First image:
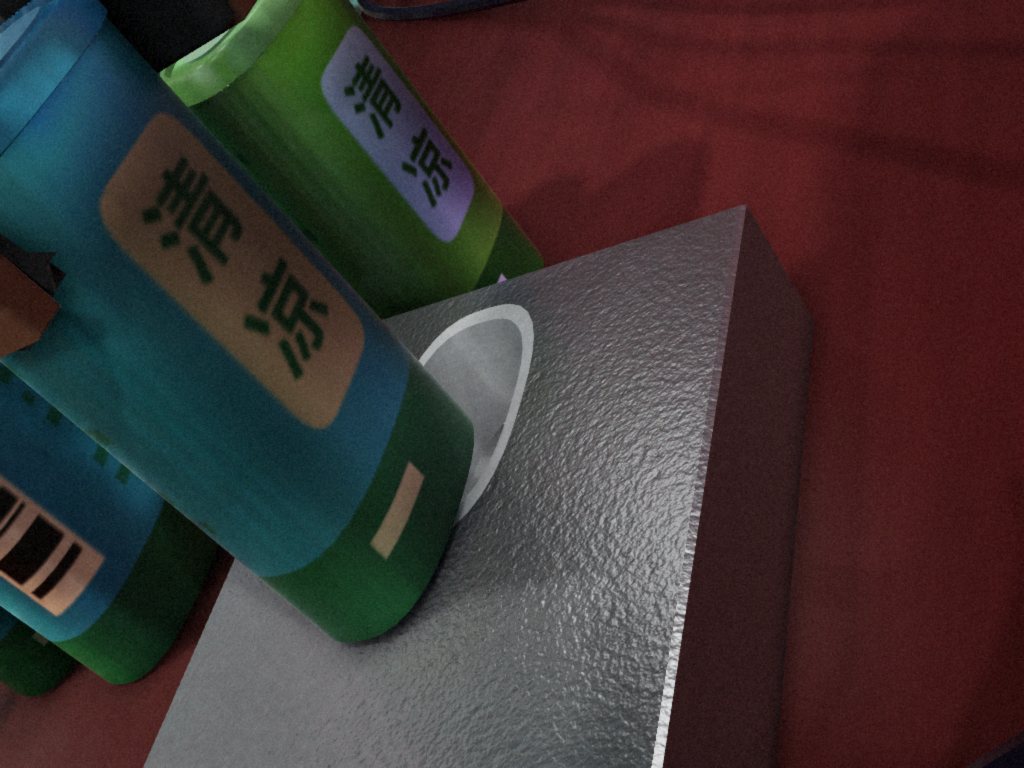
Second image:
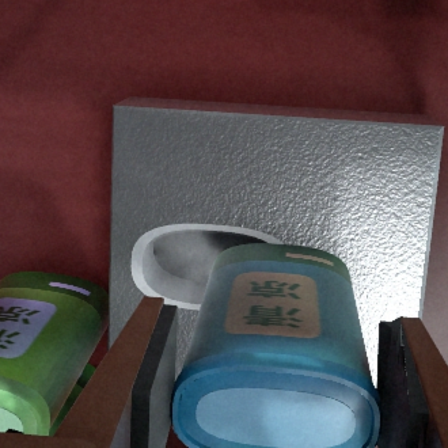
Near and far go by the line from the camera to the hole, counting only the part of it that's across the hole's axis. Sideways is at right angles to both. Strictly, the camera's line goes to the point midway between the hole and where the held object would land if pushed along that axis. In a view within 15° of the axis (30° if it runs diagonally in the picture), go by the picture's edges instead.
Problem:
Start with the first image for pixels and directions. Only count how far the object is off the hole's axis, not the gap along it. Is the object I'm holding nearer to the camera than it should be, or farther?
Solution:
It's nearer than it should be.
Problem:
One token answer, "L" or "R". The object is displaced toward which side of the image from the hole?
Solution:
L
